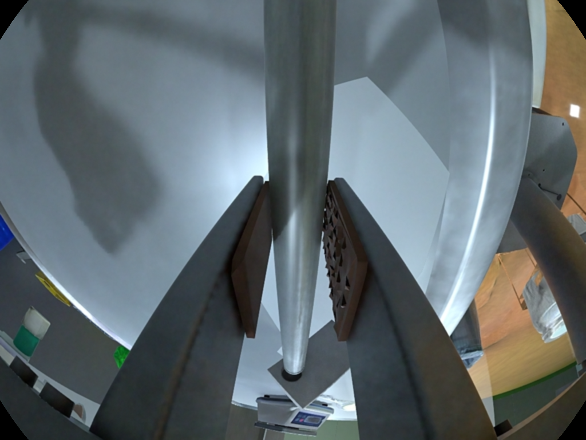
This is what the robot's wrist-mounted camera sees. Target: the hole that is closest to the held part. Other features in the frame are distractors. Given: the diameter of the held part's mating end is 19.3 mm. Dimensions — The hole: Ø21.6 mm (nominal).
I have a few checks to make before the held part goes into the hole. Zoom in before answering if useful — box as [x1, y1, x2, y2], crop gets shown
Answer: [230, 330, 330, 430]
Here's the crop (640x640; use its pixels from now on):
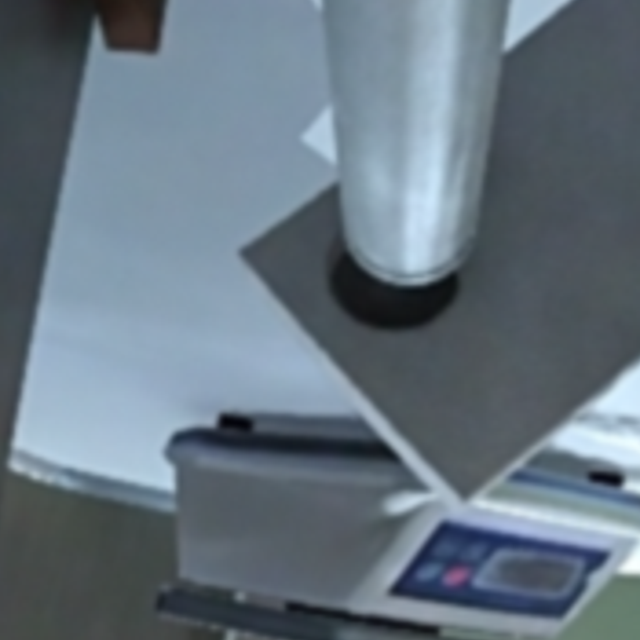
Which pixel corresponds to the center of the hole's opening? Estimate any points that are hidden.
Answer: [393, 267]
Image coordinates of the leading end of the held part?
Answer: [409, 226]
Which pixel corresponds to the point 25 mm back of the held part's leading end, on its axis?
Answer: [410, 174]
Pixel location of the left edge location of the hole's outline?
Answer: [324, 267]
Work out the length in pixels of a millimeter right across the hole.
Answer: 6.4
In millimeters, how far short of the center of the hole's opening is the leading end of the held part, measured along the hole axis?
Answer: Can't tell exactly from nearly end-on: about 0 to 25 mm. A side view would settle it.
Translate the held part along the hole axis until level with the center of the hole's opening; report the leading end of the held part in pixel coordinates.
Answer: [408, 257]
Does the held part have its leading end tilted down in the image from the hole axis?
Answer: yes
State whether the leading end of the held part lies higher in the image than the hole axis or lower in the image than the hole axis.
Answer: higher
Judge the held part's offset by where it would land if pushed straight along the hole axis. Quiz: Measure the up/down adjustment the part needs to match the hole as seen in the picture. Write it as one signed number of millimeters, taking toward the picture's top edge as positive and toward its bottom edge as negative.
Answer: -1.8 mm
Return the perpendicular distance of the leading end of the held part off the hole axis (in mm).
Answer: 2.9
